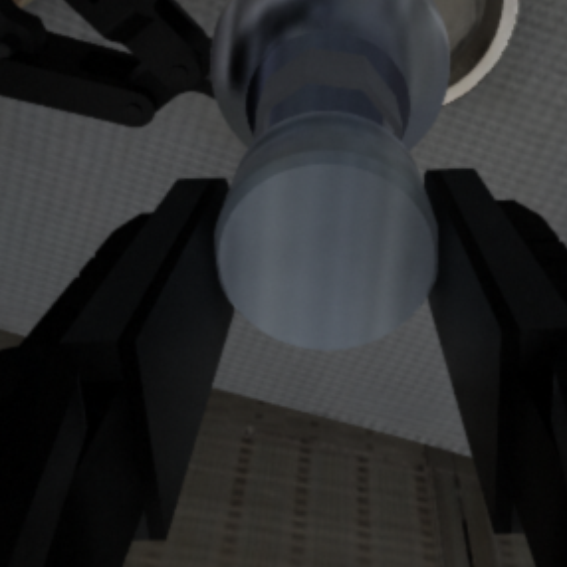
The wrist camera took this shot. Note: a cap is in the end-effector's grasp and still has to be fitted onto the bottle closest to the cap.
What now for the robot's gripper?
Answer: Tilt the cap's back end 5.7 degrees farther from the camera, pivoting on its leading end. Move the cap 7.7 mm closer to the camera. Then slide it straight on.
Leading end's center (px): (327, 200)
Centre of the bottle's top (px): (325, 144)
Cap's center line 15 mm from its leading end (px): (326, 255)
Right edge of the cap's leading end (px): (422, 204)
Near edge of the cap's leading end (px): (332, 110)
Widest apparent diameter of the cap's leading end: 190 px
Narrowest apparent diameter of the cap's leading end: 169 px
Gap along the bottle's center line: 4.8 mm
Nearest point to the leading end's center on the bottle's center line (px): (324, 159)
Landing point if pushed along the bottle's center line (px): (328, 184)
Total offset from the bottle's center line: 7.7 mm
